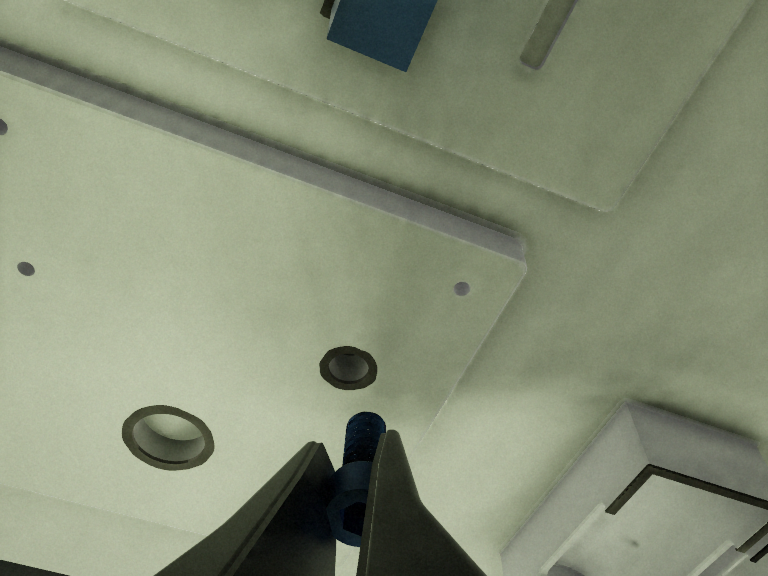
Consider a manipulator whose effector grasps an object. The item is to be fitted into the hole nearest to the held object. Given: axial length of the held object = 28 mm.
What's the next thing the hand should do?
Tilt the object's tail end 12° to the far side, pivoting on its leading end. Shift the object 4.6 mm left and 5.0 mm to the near side. Then push it straight in.
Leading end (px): (366, 426)
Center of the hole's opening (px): (348, 369)
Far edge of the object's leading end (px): (364, 443)
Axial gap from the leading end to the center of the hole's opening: 12.2 mm
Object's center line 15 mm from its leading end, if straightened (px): (363, 483)
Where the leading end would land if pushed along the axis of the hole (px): (368, 387)
